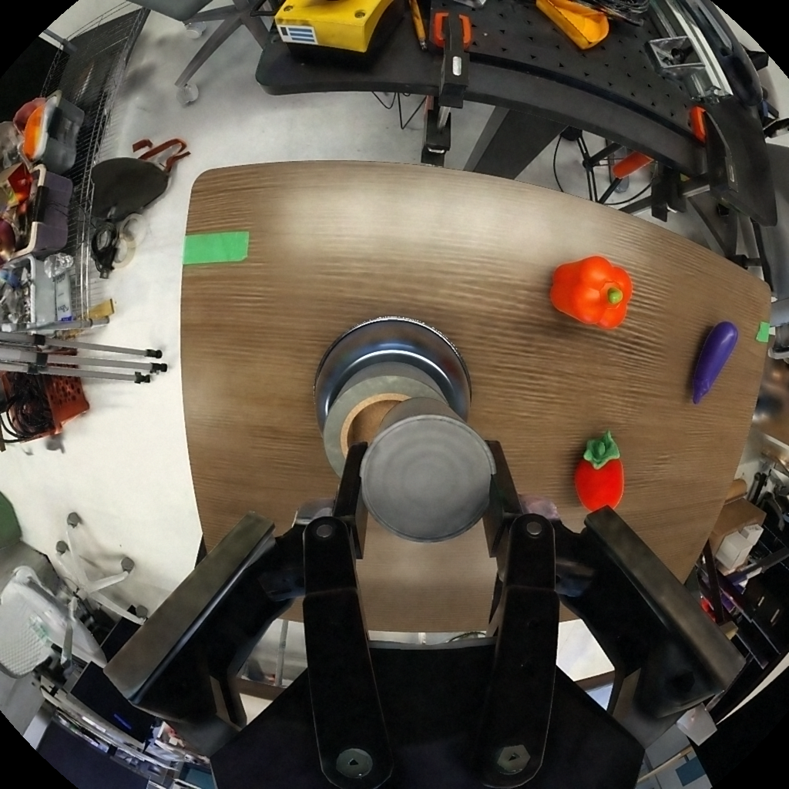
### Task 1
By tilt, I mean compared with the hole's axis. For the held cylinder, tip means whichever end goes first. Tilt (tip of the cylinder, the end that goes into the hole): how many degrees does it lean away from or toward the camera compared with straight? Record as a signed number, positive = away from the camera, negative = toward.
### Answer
10°

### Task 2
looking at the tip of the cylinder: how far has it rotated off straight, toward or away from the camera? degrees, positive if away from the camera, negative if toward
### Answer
+10°

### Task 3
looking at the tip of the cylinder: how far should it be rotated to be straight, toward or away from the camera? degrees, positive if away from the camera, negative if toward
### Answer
-10°

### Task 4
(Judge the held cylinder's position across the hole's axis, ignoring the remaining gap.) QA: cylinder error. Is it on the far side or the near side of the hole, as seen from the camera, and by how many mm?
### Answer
Near side, 2 mm

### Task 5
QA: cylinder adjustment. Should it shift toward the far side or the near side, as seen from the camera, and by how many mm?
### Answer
Far side, 2 mm

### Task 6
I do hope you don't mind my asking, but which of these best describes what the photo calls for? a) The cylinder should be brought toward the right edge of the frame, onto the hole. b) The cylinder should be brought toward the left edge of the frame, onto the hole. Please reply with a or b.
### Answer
b
